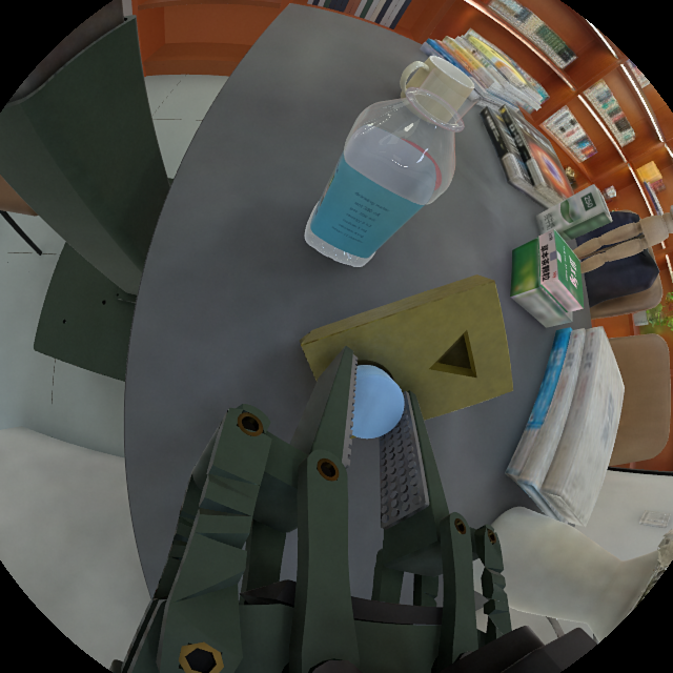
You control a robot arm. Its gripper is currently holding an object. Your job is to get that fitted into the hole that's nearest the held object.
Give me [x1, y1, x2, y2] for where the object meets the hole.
[310, 330, 420, 440]
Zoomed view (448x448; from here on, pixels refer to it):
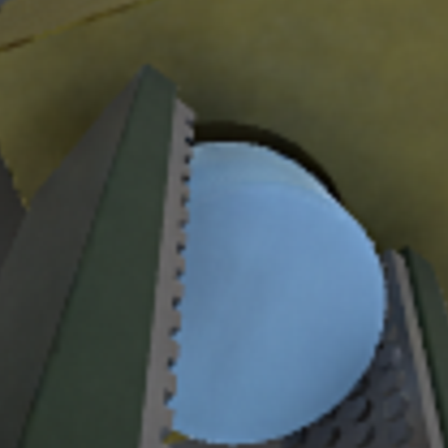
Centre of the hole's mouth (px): (222, 237)
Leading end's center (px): (218, 266)
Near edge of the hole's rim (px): (237, 122)
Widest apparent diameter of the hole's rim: 250 px
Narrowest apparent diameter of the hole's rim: 218 px
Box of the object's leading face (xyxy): [89, 141, 341, 382]
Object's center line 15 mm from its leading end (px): (245, 309)
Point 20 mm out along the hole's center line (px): (210, 321)
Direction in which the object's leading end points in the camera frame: [-0.11, -0.12, 0.99]
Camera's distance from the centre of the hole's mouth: 14.7 cm
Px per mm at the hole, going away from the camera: 6.8
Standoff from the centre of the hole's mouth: 7.4 mm
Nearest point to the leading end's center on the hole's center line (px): (218, 266)
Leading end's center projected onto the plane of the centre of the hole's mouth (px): (222, 237)
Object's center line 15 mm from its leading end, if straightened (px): (209, 333)

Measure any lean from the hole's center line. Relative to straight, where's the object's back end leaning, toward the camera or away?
It's leaning toward the camera.

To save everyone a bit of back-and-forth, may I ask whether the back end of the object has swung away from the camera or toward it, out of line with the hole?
Toward

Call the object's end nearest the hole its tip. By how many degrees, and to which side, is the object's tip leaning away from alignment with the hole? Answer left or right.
14 degrees, left

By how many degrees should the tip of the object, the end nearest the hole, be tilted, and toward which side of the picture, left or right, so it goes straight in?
14° to the right
